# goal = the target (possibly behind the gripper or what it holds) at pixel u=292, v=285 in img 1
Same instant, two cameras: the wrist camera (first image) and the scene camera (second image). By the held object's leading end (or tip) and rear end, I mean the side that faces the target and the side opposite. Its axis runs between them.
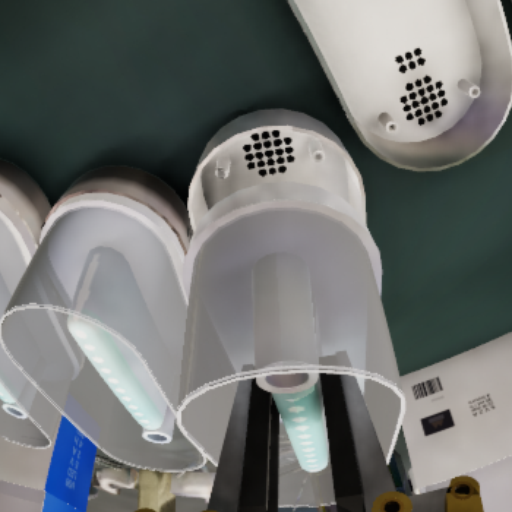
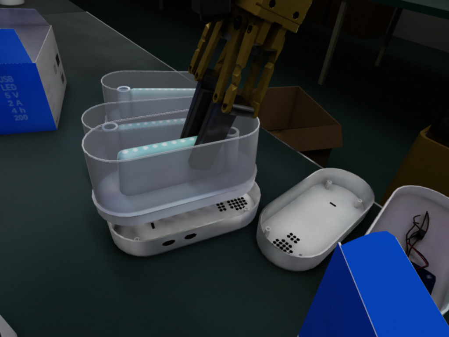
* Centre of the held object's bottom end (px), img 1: (295, 330)
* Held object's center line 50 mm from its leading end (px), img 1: (303, 419)
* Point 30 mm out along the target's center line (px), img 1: (297, 329)
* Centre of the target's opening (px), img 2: (188, 200)
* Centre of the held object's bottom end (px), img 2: (180, 186)
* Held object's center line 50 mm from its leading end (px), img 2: (178, 149)
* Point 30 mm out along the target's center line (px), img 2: (188, 181)
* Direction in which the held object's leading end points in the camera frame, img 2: [-0.06, 0.78, 0.63]
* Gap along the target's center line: 24 mm
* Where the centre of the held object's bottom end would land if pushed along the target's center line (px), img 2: (180, 201)
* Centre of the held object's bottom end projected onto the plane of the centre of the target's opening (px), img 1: (292, 297)
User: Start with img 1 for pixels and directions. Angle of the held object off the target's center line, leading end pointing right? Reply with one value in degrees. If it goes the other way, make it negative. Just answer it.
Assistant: 1
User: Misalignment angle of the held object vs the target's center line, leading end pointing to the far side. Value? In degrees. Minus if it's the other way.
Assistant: -1
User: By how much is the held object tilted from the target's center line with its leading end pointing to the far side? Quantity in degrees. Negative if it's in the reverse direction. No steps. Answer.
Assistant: -1
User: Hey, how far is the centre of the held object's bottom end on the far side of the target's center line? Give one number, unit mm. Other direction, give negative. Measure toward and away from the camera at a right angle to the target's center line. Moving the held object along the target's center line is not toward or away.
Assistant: 9
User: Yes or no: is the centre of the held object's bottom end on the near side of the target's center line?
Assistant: No
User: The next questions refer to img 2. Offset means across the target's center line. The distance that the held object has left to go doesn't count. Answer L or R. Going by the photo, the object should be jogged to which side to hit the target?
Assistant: R
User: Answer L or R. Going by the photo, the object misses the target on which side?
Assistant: L
